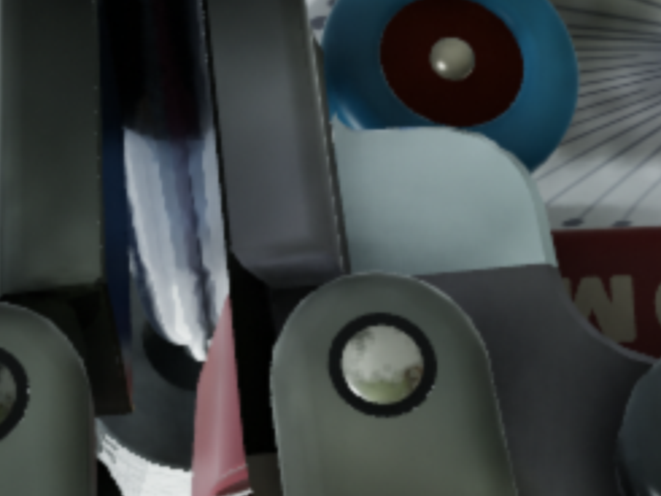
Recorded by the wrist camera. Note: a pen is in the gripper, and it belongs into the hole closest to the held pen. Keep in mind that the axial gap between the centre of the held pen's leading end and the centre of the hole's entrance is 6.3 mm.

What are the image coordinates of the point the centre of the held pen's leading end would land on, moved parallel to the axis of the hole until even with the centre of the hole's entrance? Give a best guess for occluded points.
(196, 362)
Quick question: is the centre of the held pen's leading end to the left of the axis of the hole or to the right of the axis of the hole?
right
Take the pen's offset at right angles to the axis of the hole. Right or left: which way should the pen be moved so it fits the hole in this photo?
left
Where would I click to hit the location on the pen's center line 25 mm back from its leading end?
(189, 246)
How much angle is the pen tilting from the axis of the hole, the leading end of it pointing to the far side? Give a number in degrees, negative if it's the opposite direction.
-1
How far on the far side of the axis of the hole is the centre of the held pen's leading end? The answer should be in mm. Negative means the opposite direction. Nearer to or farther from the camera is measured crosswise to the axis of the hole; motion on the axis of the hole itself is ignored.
-2.9
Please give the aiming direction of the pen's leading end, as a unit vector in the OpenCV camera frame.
[0.06, 0.59, 0.80]
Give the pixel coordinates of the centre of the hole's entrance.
(196, 333)
